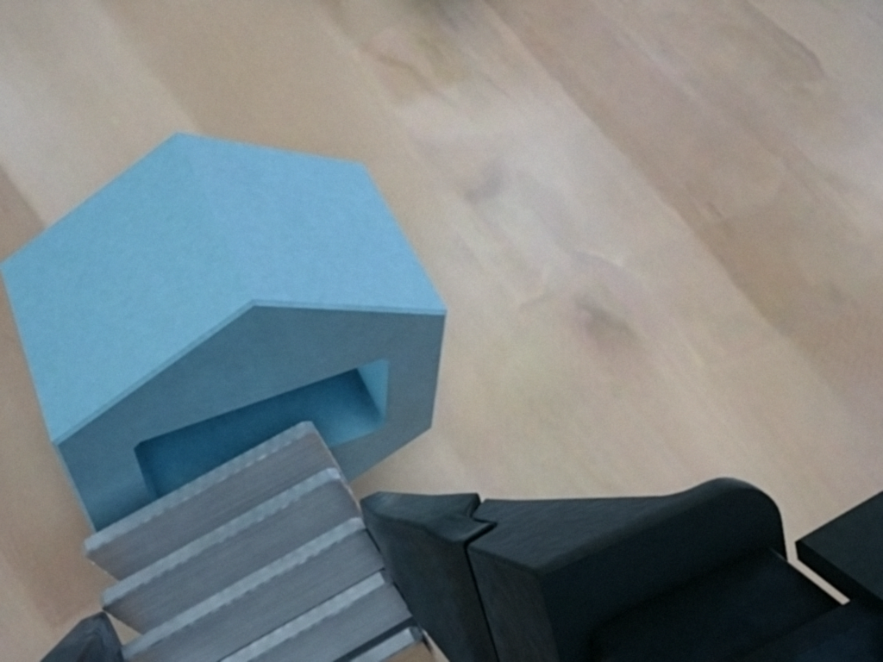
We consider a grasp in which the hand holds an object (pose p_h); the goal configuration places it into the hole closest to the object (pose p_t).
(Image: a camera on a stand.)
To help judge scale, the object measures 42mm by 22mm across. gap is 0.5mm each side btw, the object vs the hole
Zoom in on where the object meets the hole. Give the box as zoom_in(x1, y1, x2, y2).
zoom_in(0, 112, 550, 662)
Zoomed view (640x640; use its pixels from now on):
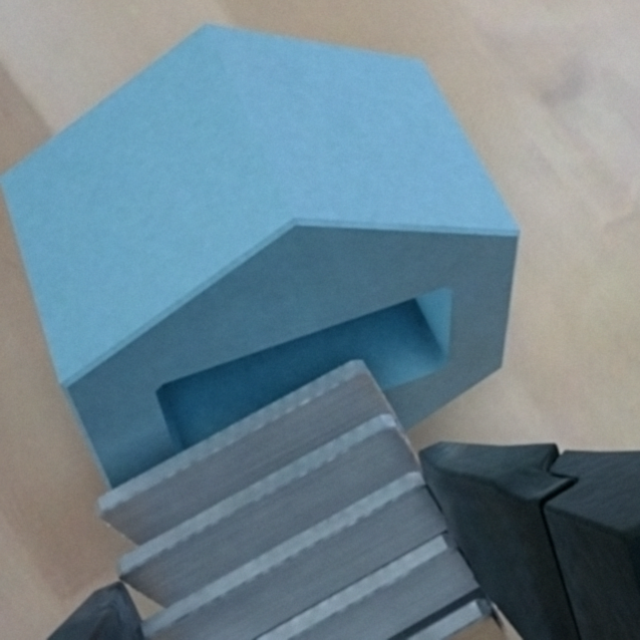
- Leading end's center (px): (253, 456)
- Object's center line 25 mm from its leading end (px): (316, 602)
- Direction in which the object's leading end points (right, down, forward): [-0.46, -0.72, 0.52]
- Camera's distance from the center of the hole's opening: 18.0 cm
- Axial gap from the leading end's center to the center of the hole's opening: 3 mm
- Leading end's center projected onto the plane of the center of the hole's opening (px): (245, 436)
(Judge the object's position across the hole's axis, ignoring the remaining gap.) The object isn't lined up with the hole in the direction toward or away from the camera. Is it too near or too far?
Too far
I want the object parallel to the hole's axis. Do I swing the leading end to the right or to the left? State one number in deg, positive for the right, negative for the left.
2
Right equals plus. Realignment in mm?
12 mm
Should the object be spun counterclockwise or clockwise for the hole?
Clockwise
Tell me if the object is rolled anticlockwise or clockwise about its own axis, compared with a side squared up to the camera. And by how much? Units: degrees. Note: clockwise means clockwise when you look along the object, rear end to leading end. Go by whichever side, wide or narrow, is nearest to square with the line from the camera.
Anticlockwise, 9 degrees
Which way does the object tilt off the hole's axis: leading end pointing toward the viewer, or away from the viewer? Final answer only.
Away
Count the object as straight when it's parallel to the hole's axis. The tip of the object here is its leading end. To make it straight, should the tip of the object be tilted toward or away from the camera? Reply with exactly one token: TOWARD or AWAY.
TOWARD
